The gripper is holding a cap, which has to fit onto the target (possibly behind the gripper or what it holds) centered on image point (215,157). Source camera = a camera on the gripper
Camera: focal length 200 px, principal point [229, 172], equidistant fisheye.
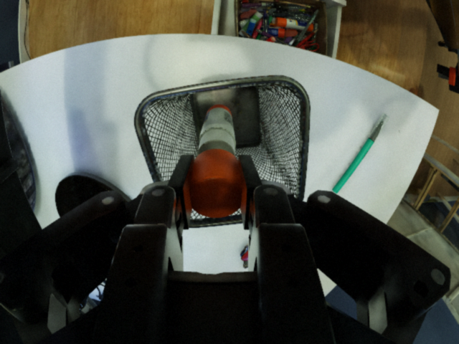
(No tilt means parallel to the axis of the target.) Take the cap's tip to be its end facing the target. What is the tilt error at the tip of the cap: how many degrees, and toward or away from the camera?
5° toward the camera
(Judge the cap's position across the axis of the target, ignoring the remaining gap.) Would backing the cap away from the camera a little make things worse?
Yes
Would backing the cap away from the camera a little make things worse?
Yes
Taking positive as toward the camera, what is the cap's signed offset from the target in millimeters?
-1.6 mm
